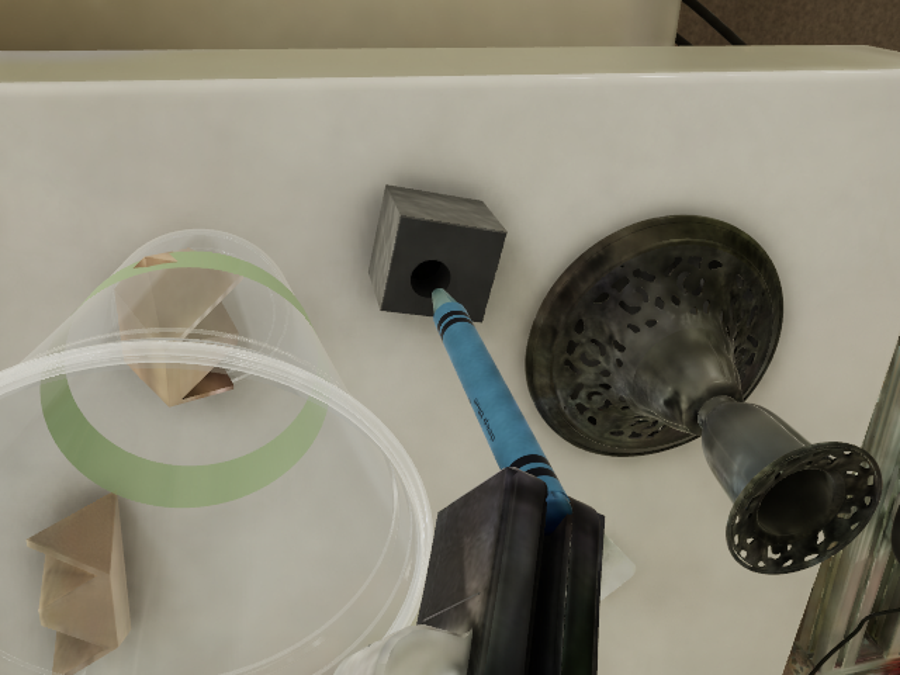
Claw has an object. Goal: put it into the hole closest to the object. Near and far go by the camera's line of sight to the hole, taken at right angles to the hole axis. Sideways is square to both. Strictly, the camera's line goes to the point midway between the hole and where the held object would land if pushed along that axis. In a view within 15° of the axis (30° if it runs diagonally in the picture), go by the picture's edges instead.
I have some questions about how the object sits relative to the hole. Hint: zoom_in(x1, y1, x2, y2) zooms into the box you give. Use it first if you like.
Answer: zoom_in(320, 190, 520, 390)
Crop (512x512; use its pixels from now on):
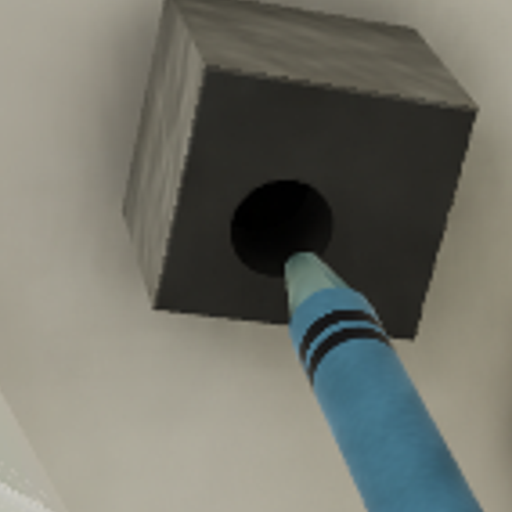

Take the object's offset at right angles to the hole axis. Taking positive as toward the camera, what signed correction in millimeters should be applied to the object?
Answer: -6.7 mm
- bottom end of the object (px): (302, 266)
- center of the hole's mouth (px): (282, 229)
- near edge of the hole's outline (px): (261, 185)
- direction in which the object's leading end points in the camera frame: [-0.22, -0.47, 0.85]
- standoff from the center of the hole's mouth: 22.5 mm
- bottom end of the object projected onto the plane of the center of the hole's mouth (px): (258, 176)
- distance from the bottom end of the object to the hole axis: 6.7 mm
